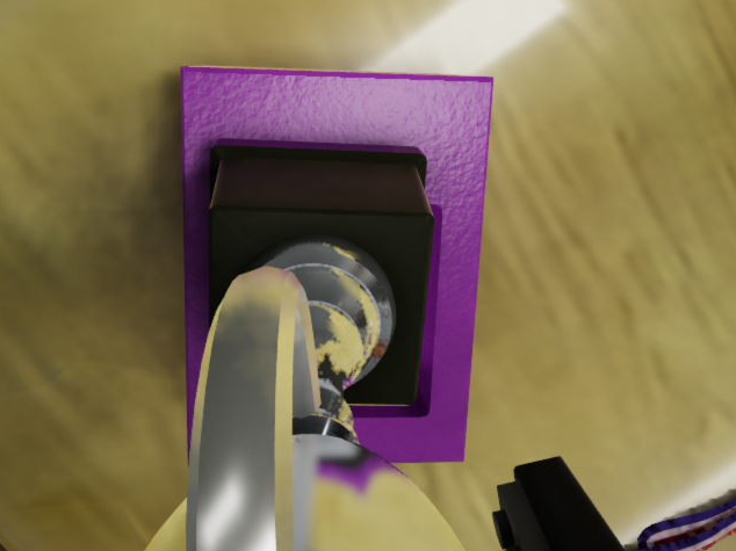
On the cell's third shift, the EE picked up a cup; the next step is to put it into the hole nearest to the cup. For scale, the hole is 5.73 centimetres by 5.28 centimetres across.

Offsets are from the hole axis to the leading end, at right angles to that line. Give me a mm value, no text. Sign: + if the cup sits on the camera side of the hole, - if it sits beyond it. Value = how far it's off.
19.0
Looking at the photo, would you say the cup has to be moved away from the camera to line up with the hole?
Yes
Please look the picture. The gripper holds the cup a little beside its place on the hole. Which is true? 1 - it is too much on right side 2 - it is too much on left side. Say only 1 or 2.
2
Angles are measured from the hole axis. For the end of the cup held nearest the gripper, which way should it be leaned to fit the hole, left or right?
right
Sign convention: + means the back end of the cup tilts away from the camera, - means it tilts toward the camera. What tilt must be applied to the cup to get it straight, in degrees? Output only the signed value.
-5
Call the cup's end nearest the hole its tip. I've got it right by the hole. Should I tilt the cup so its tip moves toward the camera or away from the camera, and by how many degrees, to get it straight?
Tip away from the camera, 5°
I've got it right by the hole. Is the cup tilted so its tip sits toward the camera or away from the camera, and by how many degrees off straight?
Tip toward the camera, 5°
